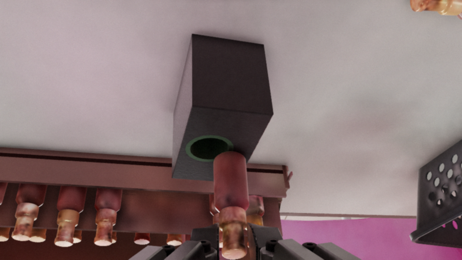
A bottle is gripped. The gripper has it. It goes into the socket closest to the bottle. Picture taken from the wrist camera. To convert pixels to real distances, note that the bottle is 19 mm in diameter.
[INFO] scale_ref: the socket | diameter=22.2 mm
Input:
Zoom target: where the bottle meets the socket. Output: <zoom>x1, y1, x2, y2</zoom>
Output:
<zoom>110, 70, 300, 260</zoom>
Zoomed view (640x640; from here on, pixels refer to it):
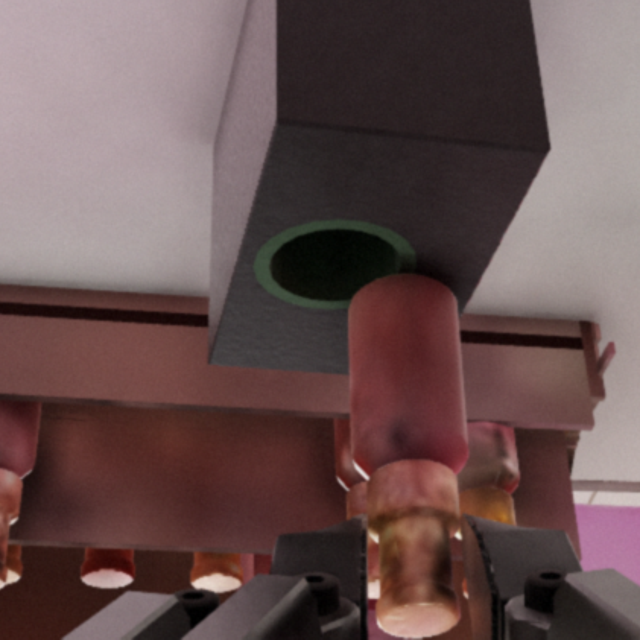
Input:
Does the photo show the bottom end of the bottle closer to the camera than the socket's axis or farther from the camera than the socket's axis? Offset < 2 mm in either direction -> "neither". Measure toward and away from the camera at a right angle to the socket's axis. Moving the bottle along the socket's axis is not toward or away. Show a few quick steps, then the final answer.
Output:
Leading end at (402,300), socket at (335,266)
Gap along the axis ≈ 1.8 mm
Pushed straight in, it lands at (402,292)
Its miss has a component of 29.1 px farther from the camera
Scale that way ≈ 3.13 px/mm
Offset = 29.1 / 3.13 = 9.3 mm
Answer: Farther
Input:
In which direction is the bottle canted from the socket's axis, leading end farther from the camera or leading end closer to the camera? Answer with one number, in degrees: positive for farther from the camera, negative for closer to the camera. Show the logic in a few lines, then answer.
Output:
Leading end at (402,300)
50 mm back along its center line: (417,572)
If it were straight, that would be at (419,579)
The difference has a component of 6.7 px closer to the camera
At about 2.42 px/mm, that's 6.7 / 2.42 = 2.8 mm
Its back end leans asin(2.8 / 50) = 3° that way, so its leading end points farther from the camera
Answer: +3
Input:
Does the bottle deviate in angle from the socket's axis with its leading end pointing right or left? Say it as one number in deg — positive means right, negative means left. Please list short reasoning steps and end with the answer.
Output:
Leading end at (402,300)
50 mm back along its center line: (417,572)
If it were straight, that would be at (419,579)
The difference has a component of 2.3 px left
At about 6.55 px/mm, that's 2.3 / 6.55 = 0.4 mm
Its back end leans asin(0.4 / 50) = 0° that way
Answer: 0
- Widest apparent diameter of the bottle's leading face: 107 px
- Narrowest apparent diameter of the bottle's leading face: 61 px
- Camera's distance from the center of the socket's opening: 24.6 cm
